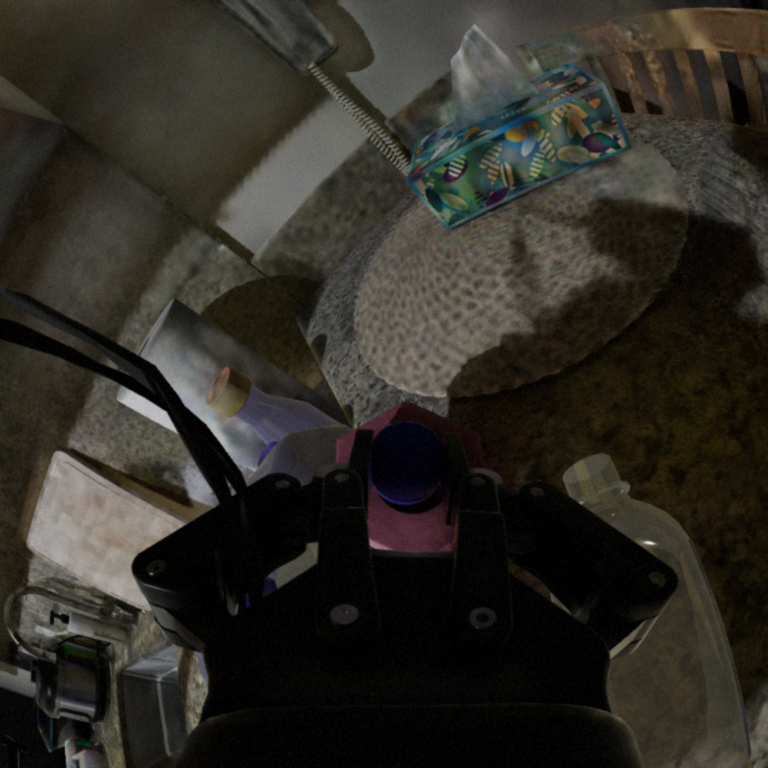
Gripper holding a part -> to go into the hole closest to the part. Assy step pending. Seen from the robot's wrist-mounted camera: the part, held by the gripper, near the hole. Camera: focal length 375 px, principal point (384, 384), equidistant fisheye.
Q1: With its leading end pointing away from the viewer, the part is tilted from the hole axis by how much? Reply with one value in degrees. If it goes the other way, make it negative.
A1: -7
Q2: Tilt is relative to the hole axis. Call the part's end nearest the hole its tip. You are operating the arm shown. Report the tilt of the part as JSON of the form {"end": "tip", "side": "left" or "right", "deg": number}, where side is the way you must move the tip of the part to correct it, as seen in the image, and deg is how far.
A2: {"end": "tip", "side": "left", "deg": 2}
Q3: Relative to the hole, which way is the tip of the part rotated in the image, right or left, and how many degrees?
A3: Right, 2 degrees
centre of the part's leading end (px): (405, 472)
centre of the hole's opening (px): (412, 476)
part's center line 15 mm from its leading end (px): (407, 455)
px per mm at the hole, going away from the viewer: 2.1
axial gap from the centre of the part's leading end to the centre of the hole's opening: 0.47 cm
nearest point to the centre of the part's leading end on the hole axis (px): (413, 472)
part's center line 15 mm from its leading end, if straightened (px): (407, 460)
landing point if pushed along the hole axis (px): (404, 475)
